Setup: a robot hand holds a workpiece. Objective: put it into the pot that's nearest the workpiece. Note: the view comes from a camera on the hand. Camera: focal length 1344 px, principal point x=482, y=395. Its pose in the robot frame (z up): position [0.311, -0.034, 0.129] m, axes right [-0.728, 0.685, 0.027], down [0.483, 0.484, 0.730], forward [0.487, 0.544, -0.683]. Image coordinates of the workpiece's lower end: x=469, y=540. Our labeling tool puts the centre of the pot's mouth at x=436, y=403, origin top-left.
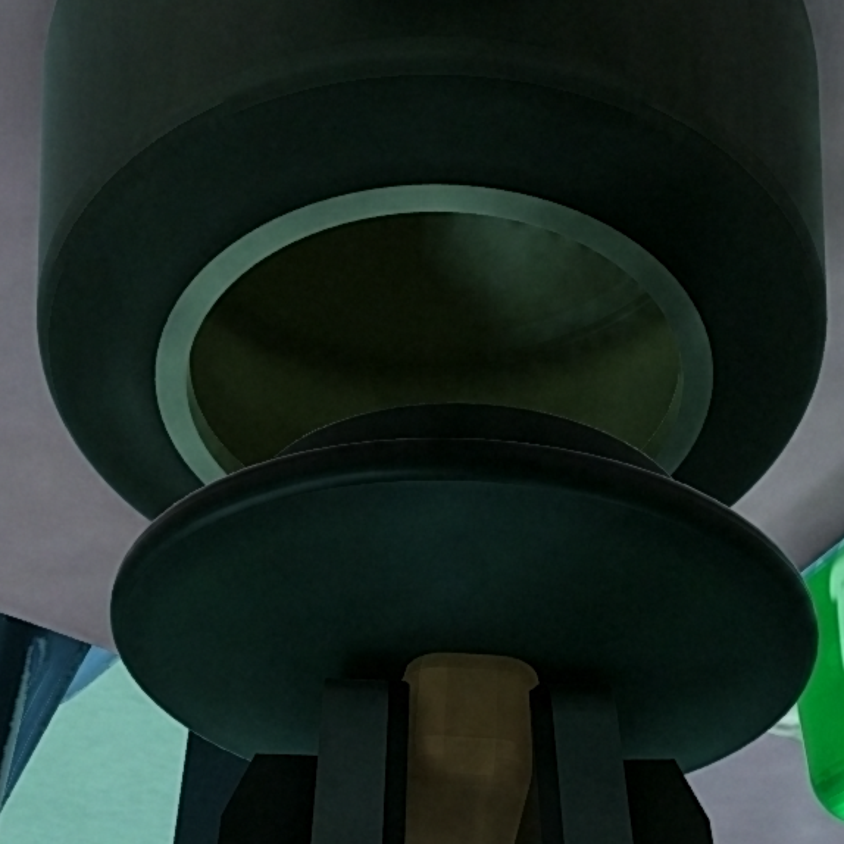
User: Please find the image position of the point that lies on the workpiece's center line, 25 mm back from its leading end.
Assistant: x=455, y=801

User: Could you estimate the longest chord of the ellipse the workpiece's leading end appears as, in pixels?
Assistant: 454 px

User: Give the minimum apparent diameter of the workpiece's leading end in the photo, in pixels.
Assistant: 248 px

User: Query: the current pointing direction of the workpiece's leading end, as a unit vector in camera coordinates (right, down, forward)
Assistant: [0.04, -0.78, 0.62]

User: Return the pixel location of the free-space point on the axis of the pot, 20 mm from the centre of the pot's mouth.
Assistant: x=437, y=551

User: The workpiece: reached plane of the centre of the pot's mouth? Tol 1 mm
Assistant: No

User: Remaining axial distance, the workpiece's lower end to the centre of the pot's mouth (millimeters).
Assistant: 24.4 mm

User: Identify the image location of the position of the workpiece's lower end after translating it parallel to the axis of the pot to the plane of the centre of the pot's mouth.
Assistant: x=464, y=354

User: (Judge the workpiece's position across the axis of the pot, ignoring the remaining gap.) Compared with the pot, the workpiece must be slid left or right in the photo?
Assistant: Left

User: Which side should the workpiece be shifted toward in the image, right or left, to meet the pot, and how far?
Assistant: Left, 3.0 mm

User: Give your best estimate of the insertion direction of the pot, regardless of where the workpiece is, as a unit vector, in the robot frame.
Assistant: [0.00, 0.00, -1.00]

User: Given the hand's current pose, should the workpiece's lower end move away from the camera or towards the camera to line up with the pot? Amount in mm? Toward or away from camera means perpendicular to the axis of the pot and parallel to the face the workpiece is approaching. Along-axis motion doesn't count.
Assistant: Away, 7.5 mm

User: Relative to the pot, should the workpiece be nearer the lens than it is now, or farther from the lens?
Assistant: Farther

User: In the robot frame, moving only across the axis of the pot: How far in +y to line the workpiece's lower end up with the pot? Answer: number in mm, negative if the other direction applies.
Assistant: +3.4

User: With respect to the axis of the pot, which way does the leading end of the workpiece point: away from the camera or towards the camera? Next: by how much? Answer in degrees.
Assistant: Towards, 4.5°

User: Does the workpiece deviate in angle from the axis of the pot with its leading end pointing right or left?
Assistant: Right
